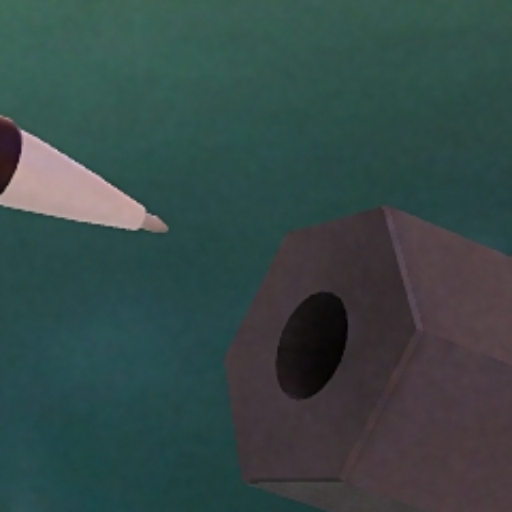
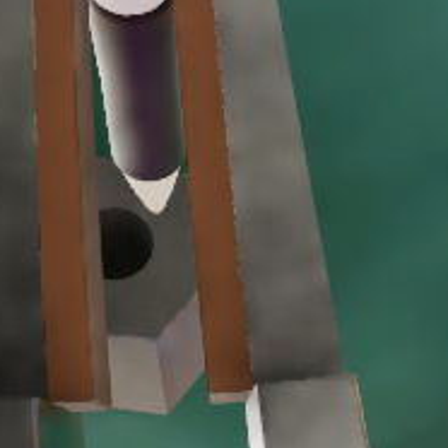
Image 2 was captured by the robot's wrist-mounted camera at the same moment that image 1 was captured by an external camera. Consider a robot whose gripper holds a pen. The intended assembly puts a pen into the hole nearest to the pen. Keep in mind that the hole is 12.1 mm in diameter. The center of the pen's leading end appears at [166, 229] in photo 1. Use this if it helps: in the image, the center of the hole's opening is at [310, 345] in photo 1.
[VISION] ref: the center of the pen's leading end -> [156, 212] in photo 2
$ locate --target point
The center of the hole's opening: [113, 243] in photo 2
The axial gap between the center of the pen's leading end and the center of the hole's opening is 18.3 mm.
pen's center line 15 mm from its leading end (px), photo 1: [45, 181]
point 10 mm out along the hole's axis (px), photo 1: [232, 315]
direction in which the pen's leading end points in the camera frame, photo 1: [0.89, 0.35, 0.29]
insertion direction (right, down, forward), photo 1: [0.89, 0.35, 0.28]
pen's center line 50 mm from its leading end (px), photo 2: [134, 23]
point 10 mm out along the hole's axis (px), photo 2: [108, 219]
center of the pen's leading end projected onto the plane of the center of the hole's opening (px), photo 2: [161, 258]
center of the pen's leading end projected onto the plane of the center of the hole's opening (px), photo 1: [307, 284]
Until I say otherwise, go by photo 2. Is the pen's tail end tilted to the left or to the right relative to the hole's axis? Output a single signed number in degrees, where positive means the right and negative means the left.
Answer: -1
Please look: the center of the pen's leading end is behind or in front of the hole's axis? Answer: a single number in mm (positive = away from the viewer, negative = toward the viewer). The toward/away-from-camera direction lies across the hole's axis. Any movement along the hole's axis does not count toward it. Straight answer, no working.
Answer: -3
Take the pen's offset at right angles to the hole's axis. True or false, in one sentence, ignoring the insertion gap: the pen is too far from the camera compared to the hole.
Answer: False, it is not too far from the camera.
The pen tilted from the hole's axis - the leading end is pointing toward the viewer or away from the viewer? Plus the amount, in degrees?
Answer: 0 degrees
